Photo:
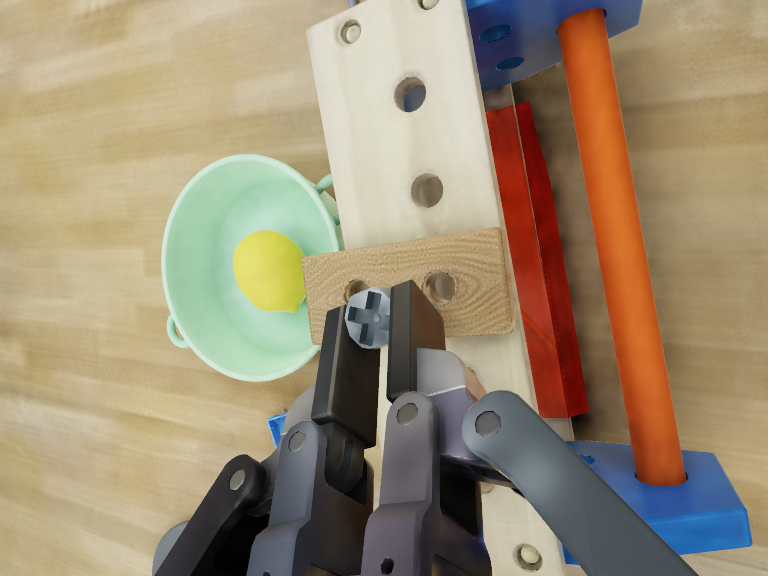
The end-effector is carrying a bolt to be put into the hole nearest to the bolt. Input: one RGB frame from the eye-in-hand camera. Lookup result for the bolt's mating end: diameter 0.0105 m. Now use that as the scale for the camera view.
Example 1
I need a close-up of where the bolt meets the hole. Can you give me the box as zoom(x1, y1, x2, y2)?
zoom(330, 260, 480, 410)
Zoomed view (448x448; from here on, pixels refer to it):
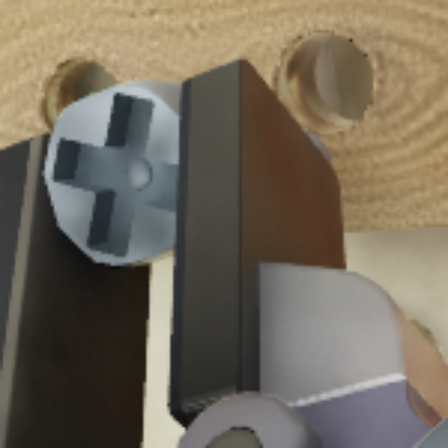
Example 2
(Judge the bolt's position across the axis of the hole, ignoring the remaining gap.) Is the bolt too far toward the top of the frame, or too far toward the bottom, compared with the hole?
Too far toward the bottom
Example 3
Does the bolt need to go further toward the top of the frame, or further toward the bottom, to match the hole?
Further toward the top
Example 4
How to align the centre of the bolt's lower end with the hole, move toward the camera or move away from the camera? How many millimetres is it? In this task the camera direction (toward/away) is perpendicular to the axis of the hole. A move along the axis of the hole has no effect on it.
toward, 5 mm
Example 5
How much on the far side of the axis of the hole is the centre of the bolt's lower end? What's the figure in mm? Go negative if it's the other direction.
5
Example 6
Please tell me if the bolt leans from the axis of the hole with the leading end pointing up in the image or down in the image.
down
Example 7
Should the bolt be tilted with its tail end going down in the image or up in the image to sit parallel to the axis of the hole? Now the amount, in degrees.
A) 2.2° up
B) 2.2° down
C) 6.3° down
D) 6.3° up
C
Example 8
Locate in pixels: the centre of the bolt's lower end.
(303, 164)
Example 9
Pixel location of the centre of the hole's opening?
(323, 83)
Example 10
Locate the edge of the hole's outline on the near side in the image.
(369, 68)
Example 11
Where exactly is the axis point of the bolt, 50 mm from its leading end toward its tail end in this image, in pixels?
(130, 174)
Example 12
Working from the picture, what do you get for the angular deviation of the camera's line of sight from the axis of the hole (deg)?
18.7°
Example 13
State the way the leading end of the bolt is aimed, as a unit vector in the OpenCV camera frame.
[0.43, 0.03, 0.90]
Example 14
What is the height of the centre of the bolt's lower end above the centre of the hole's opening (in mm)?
4 mm
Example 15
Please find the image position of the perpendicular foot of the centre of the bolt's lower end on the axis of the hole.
(314, 86)
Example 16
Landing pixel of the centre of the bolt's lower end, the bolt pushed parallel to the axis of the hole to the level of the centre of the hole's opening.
(311, 160)
